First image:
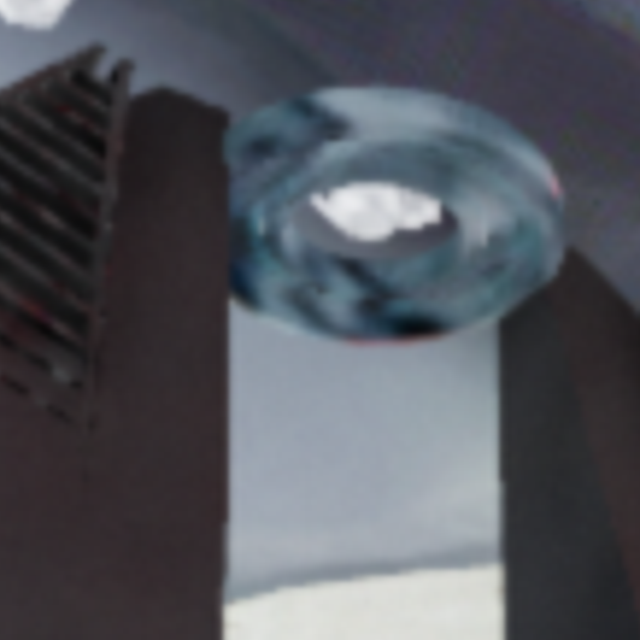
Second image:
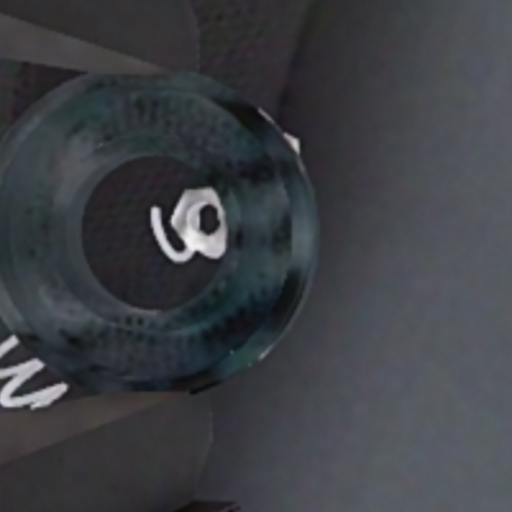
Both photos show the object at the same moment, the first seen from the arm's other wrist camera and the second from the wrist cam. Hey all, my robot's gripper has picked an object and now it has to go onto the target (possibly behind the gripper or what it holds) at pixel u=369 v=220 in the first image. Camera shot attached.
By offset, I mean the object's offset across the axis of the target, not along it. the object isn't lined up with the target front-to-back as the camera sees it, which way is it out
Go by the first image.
forward, toward the camera
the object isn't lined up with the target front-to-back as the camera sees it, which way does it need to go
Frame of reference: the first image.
back, away from the camera
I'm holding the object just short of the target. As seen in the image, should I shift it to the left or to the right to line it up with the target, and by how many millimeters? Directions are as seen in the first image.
To the left, 0.7 mm
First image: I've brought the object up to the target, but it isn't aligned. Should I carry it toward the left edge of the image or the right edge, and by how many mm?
The left edge, 0.7 mm
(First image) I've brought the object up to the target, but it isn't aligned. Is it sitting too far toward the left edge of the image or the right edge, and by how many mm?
The right edge, 0.7 mm
